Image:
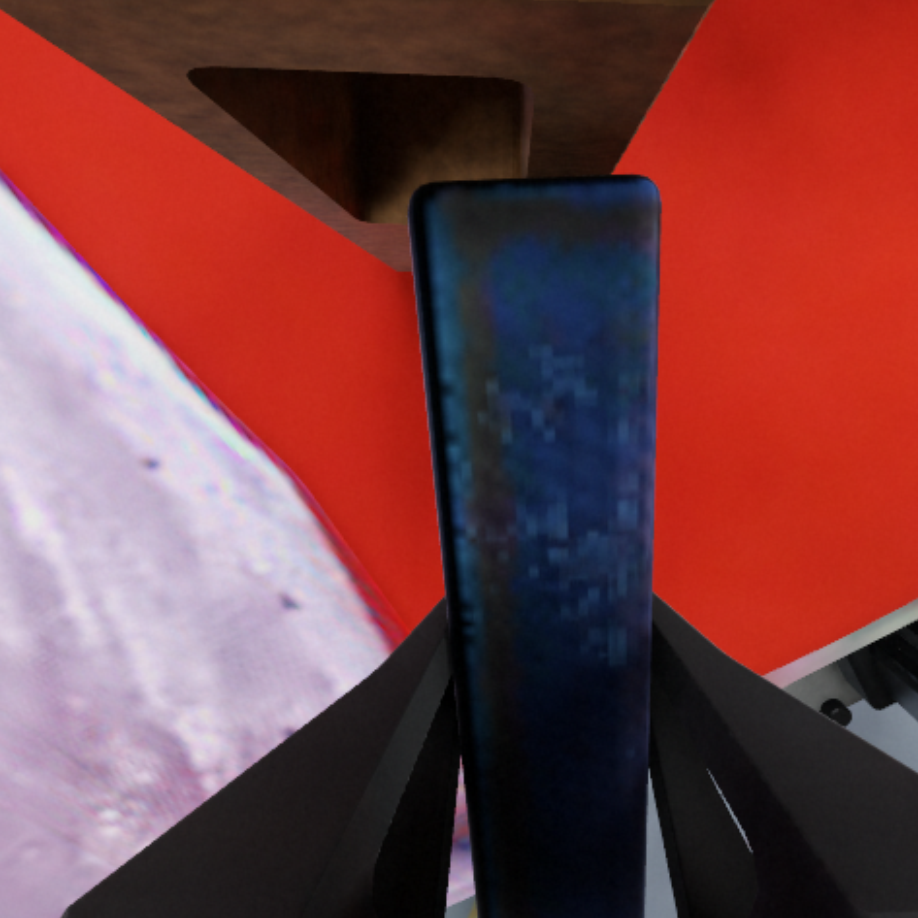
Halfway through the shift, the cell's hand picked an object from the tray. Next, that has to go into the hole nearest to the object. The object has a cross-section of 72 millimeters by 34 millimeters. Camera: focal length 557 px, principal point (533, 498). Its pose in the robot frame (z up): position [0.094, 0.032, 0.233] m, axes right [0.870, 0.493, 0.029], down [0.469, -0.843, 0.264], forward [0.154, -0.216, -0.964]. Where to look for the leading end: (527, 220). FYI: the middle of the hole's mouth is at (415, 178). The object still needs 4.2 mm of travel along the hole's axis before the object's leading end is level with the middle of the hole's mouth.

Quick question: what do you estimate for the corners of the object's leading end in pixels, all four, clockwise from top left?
(406, 176), (661, 166), (589, 243), (459, 248)
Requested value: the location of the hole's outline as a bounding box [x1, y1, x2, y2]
[168, 64, 536, 227]
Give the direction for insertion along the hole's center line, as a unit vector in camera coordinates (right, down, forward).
[0.02, -0.96, -0.26]
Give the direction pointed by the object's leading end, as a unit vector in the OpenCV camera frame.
[-0.04, -0.95, -0.30]
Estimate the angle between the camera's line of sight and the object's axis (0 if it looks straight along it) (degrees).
81°
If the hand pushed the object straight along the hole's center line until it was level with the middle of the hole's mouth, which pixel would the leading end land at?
(528, 195)
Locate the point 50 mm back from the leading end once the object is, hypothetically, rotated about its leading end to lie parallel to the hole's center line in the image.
(524, 481)
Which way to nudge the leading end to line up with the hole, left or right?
left
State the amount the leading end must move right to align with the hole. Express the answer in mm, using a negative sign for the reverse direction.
-20
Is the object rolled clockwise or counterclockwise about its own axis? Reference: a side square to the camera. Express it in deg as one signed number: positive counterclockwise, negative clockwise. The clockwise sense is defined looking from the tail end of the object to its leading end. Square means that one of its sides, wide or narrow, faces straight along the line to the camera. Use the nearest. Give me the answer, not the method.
-2
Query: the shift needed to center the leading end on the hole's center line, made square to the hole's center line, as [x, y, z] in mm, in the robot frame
[-16.8, -9.1, 9.1]
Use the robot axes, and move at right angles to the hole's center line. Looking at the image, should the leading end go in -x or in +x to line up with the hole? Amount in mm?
-x, 17 mm
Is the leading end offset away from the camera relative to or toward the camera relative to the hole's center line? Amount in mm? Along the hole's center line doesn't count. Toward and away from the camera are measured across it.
away, 8 mm
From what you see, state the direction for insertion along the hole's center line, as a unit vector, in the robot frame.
[-0.48, 0.88, 0.00]
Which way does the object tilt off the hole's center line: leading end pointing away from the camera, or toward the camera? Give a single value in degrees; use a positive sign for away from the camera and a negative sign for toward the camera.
-2
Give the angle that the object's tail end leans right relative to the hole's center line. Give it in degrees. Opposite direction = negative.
4
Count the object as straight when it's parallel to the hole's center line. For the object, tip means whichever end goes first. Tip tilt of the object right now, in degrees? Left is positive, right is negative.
+4°
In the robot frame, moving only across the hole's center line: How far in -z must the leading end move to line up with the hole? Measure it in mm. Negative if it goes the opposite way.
-9
